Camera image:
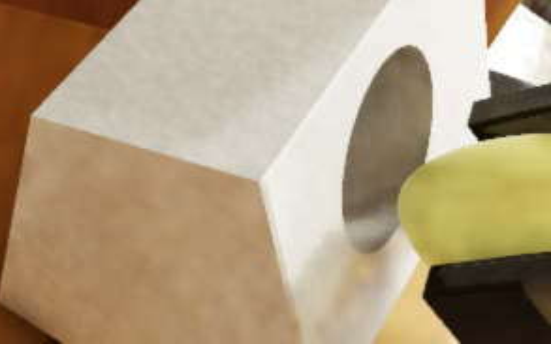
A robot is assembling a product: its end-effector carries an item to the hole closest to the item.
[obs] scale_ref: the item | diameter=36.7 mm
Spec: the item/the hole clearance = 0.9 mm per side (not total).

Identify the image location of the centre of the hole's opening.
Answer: [390, 150]
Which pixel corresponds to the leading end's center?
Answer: [401, 196]
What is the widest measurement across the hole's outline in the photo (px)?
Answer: 214
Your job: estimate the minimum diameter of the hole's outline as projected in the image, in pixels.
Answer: 78
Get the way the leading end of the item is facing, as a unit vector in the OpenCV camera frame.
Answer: [-0.77, -0.17, 0.61]
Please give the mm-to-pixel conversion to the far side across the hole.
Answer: 2.0
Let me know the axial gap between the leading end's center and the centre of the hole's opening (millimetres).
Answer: 0
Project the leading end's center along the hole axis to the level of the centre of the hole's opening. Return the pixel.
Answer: [399, 196]
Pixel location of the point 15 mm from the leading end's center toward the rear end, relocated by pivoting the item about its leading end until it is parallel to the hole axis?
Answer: [481, 218]
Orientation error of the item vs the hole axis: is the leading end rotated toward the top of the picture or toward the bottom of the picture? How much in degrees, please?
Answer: 0°
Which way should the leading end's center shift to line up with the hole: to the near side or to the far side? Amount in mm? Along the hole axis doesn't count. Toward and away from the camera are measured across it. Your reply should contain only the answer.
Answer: 10 mm to the near side
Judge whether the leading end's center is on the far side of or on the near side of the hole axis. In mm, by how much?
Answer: 10 mm to the far side
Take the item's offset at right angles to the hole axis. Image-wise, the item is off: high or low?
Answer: Low
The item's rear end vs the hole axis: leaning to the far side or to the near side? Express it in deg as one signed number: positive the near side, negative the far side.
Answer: 0
